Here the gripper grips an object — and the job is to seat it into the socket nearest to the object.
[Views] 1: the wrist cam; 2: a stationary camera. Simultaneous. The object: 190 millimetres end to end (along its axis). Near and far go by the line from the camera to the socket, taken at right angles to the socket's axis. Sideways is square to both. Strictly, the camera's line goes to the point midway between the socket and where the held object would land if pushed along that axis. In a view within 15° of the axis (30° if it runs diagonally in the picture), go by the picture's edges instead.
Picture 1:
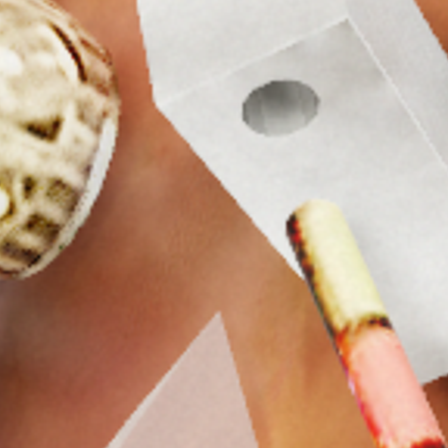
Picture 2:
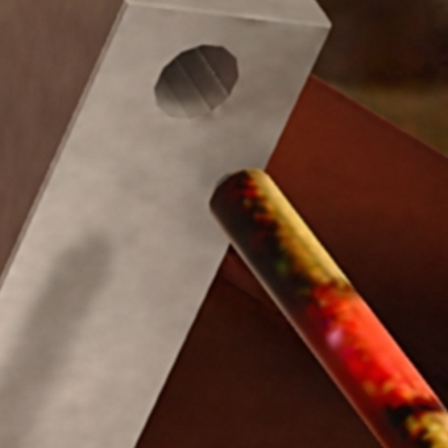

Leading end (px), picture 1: (309, 213)
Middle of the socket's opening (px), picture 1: (280, 108)
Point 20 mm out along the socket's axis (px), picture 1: (309, 237)
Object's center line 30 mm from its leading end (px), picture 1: (396, 413)
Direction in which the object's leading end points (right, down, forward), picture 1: [-0.35, -0.80, 0.48]
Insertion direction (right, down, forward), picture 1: [-0.21, -0.84, 0.50]
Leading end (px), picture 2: (232, 186)
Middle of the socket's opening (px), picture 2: (196, 81)
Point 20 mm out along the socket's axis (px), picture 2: (272, 195)
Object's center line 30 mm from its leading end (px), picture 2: (378, 379)
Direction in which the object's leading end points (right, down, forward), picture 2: [-0.43, -0.64, 0.64]
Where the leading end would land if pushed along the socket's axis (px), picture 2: (180, 108)
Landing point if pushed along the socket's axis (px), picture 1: (289, 126)
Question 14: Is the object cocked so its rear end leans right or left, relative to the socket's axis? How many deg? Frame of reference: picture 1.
Right, 8°
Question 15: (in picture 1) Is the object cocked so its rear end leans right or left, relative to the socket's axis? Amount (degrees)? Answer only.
Right, 8°
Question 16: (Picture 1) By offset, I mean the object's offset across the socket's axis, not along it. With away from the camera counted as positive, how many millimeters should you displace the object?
-3.4 mm
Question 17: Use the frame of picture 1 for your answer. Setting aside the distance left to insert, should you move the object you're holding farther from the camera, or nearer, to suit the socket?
Nearer
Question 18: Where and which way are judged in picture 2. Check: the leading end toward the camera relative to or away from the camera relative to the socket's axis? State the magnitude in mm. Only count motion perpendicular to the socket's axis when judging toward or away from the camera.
Away, 1.9 mm
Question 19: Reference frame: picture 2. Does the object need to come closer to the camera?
Yes.
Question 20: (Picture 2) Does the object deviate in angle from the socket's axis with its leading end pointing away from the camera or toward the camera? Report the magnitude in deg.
Toward, 8°
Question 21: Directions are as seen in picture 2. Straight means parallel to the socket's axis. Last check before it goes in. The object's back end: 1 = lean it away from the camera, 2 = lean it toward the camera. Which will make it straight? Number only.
2
